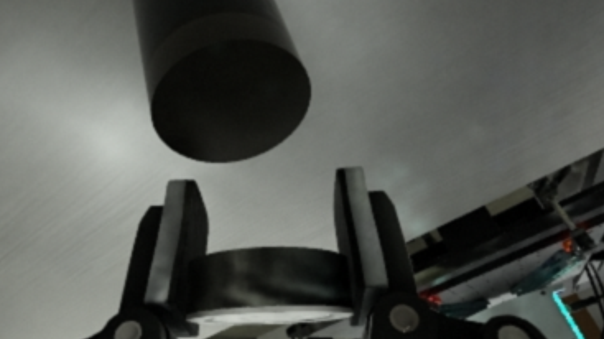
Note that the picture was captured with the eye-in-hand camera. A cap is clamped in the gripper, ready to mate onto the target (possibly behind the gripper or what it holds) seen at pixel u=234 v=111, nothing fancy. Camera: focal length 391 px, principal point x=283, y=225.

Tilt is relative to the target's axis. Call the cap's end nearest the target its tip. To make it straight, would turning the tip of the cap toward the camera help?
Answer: No
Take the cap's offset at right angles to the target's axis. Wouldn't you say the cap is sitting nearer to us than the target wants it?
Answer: No
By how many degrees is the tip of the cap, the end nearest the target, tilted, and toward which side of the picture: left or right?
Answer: 14° to the right
